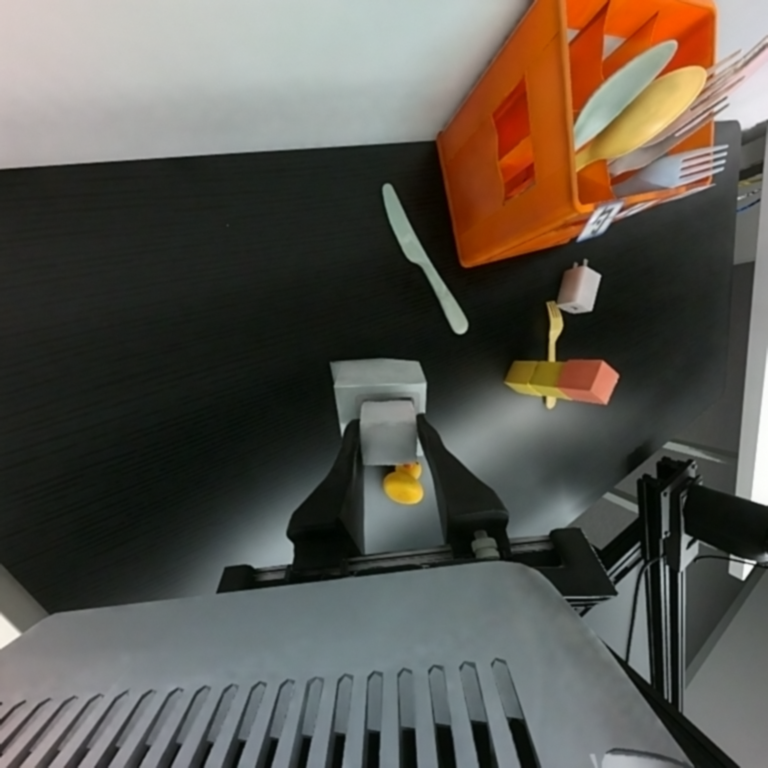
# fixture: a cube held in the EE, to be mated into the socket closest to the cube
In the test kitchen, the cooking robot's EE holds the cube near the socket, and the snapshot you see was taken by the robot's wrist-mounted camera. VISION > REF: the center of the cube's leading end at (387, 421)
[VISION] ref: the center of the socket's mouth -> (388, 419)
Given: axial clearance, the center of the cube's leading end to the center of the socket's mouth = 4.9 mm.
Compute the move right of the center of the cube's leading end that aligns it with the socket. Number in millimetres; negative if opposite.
+0.8

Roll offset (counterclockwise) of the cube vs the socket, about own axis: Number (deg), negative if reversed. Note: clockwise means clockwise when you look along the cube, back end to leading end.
-1

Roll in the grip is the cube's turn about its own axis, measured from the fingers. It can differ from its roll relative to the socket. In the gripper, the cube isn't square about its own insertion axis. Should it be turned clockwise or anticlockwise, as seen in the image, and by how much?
anticlockwise, 7°

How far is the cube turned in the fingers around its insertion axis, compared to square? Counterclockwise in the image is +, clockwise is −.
-7°

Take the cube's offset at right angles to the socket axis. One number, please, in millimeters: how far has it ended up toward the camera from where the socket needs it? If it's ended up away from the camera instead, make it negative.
+1.8 mm

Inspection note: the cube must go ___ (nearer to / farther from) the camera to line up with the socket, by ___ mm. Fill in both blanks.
Farther from, 1.8 mm

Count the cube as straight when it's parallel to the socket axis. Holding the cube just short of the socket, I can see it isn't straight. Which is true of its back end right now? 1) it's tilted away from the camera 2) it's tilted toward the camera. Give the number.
2

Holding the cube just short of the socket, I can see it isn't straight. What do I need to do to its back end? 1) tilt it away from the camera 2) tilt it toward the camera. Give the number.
1
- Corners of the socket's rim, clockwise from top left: (360, 398), (414, 396), (413, 437), (364, 440)
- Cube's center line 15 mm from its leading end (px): (387, 433)
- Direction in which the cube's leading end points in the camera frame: [-0.01, -0.35, 0.94]
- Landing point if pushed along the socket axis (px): (386, 417)
